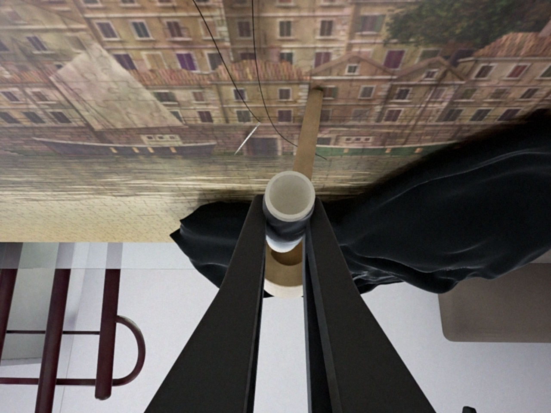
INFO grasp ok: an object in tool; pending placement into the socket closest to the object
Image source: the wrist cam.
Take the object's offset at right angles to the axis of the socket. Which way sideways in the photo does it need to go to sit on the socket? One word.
right
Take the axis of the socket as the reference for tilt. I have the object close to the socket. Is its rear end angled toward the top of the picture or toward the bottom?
Bottom
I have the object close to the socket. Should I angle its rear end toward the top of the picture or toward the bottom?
Top
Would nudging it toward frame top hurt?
Yes
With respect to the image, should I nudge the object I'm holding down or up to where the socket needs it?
down
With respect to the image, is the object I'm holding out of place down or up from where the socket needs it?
up
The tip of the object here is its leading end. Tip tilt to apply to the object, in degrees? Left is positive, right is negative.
-2°
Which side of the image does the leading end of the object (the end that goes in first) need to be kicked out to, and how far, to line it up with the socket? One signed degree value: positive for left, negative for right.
-2°
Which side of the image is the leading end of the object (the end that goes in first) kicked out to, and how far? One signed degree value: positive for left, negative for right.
2°
